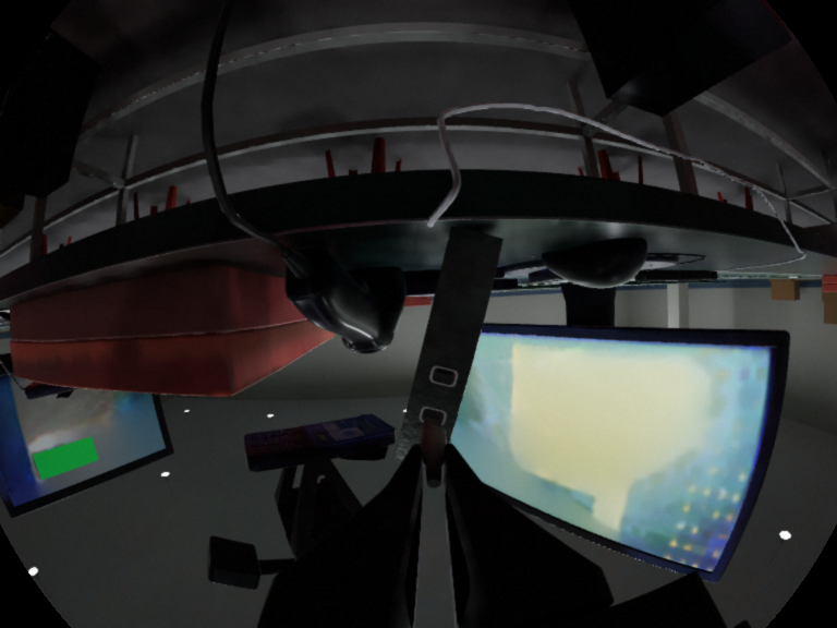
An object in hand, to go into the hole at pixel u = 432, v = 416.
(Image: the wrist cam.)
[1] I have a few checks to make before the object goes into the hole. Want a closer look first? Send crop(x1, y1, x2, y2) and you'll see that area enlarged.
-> crop(380, 340, 550, 510)
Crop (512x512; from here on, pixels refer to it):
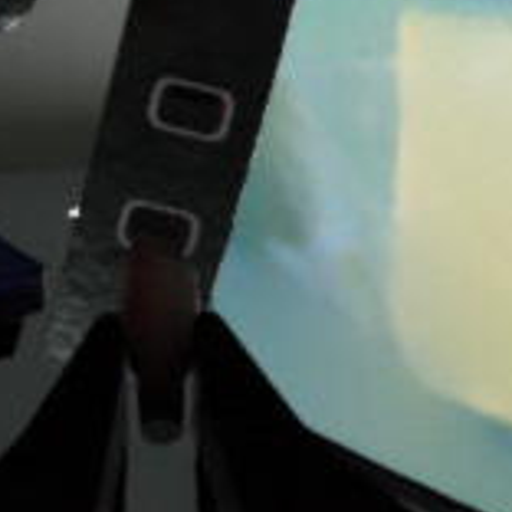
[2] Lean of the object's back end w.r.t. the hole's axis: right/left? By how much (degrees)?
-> Right, 8°
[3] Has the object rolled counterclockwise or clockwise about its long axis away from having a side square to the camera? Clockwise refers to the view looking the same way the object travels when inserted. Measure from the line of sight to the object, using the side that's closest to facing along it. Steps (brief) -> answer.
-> Across its leading end, its midline runs from (132, 231) to (182, 247)
Square to the camera, that would run from (130, 240) to (184, 238)
So it's rolled about 25° clockwise
Answer: Clockwise
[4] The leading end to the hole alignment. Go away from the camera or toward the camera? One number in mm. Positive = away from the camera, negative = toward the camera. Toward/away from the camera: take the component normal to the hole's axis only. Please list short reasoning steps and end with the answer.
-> Leading end at (157, 239), hole at (158, 229)
Gap along the axis ≈ 22.5 mm
Pushed straight in, it lands at (169, 183)
Its miss has a component of 47.9 px toward the camera
Scale that way ≈ 6.24 px/mm
Offset = 47.9 / 6.24 = 7.7 mm
Answer: 7.7
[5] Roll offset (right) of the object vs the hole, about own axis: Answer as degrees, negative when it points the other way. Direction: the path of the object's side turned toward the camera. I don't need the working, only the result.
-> 10
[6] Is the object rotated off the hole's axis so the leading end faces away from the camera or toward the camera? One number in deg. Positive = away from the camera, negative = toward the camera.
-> -15
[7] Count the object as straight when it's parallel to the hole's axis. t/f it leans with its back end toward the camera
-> false
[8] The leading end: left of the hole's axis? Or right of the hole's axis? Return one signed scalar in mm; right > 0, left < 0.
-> 0.2
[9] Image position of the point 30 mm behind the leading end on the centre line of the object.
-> (161, 417)
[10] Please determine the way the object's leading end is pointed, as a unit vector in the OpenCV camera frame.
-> [0.02, -0.34, 0.94]
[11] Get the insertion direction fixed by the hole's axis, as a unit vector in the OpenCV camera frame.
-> [0.12, -0.06, 0.99]
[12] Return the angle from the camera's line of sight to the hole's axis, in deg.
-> 22°
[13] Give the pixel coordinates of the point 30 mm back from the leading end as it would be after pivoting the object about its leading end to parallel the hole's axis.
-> (133, 351)
